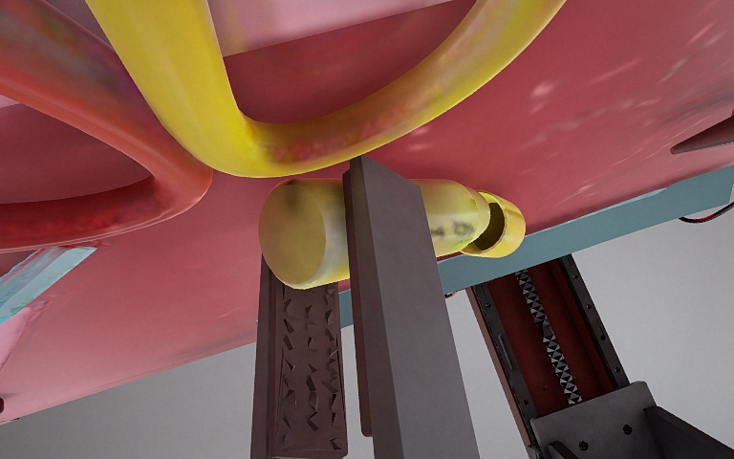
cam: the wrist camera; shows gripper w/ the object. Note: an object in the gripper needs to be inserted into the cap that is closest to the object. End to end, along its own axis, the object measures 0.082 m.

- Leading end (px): (467, 214)
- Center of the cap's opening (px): (475, 222)
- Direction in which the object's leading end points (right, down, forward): [0.63, -0.08, 0.78]
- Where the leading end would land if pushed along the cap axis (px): (475, 216)

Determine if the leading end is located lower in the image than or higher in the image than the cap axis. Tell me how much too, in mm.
2.1 mm higher

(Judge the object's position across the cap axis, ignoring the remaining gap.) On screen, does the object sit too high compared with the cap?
Yes

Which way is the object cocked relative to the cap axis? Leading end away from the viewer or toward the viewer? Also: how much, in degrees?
5 deg toward

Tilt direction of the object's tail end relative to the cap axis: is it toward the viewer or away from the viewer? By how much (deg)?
5 deg away

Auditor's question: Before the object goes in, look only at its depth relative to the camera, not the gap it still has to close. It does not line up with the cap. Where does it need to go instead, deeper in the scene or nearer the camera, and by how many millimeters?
Nearer the camera, 0.8 mm

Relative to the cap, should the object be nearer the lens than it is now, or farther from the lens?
Nearer

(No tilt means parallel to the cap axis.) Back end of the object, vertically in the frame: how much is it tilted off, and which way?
11°, down
